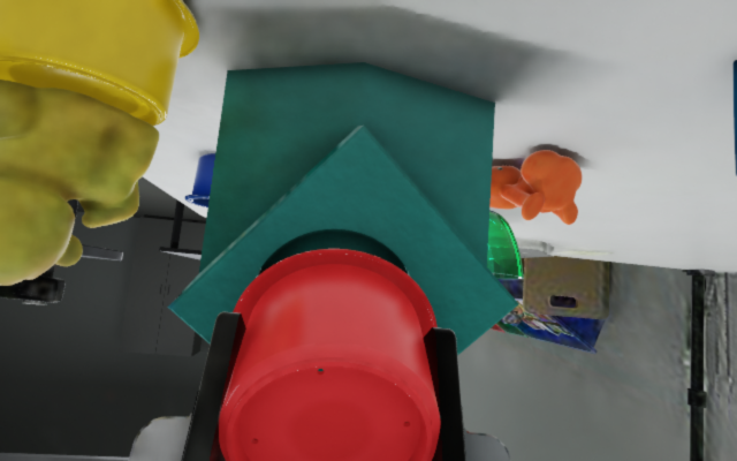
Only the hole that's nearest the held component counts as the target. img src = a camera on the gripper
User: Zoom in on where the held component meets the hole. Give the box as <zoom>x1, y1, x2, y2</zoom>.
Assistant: <zoom>40, 21, 480, 461</zoom>
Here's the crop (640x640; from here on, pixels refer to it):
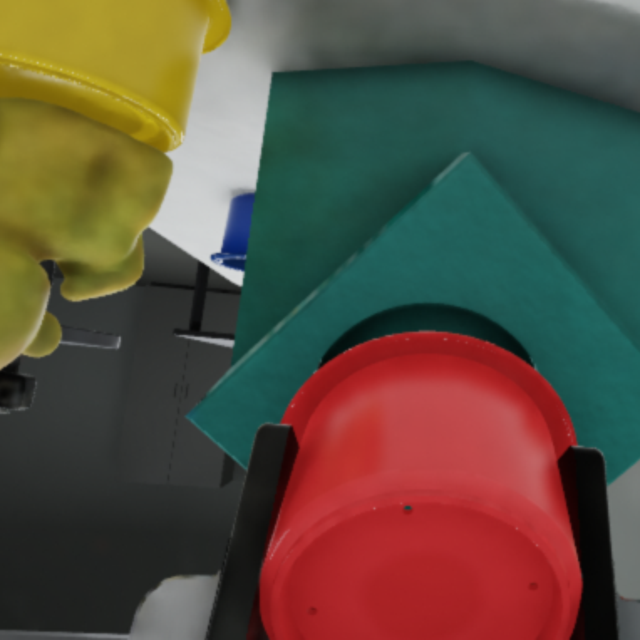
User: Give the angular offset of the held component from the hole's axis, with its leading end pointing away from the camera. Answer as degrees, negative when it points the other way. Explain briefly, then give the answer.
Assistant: If it were straight, the held component would be seen about 27° from end-on
It's seen about 36° from end-on
Its back end leans 36 - 27 = 9° away from the camera, so its leading end points towards the camera
Final answer: -9
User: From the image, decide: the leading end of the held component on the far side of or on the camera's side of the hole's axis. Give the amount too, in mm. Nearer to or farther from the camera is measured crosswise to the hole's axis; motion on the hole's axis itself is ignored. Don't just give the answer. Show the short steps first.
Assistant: Leading end at (428, 462), hole at (427, 421)
Gap along the axis ≈ 41.8 mm
Pushed straight in, it lands at (428, 397)
Its miss has a component of 23.6 px towards the camera
Scale that way ≈ 3.08 px/mm
Offset = 23.6 / 3.08 = 7.7 mm
Final answer: Camera's side, 7.7 mm
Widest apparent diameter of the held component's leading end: 296 px
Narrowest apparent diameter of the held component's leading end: 245 px
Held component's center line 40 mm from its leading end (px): (423, 599)
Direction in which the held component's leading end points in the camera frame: [-0.05, -0.37, 0.93]
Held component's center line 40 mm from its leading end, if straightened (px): (428, 570)
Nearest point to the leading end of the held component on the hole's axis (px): (427, 492)
